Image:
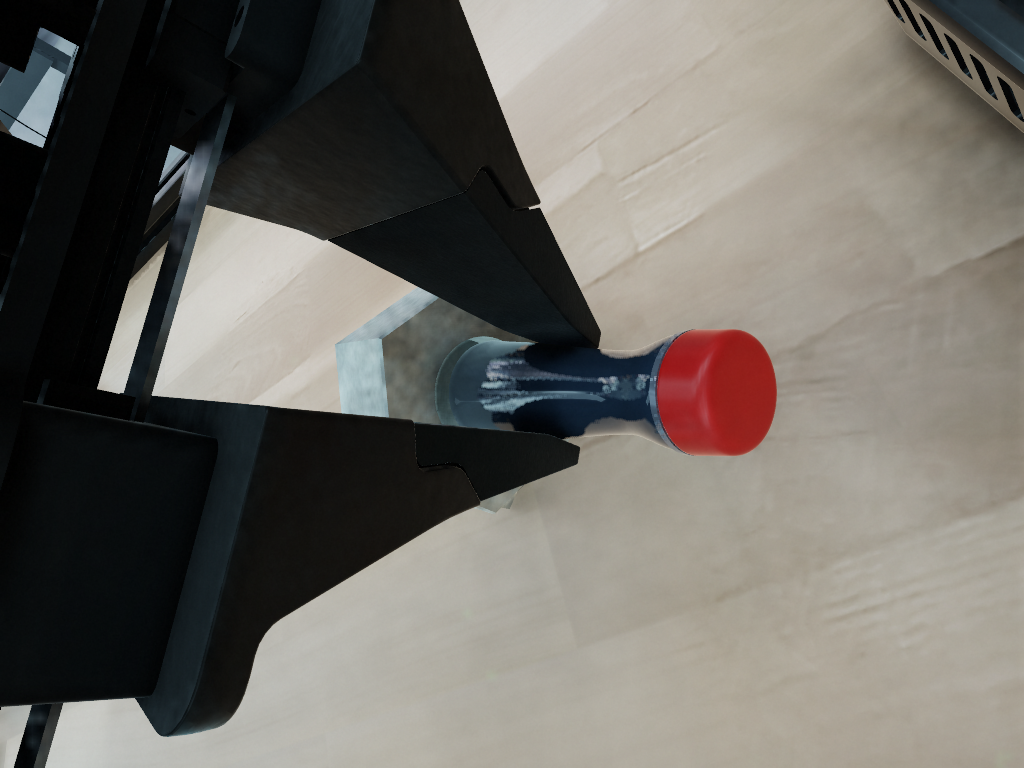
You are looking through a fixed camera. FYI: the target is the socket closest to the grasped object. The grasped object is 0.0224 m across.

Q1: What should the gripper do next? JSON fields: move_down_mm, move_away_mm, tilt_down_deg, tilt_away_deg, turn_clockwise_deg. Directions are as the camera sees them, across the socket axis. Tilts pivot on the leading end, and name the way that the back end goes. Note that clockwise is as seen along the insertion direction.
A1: {"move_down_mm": 0.3, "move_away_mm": 0.0, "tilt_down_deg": 1, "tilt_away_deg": -1, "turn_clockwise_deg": 0}
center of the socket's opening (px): (485, 393)
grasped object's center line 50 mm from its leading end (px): (671, 392)
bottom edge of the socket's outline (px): (484, 450)
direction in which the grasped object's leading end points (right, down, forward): [-0.58, 0.01, 0.81]
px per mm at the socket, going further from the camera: 3.8
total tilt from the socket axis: 1.7 degrees
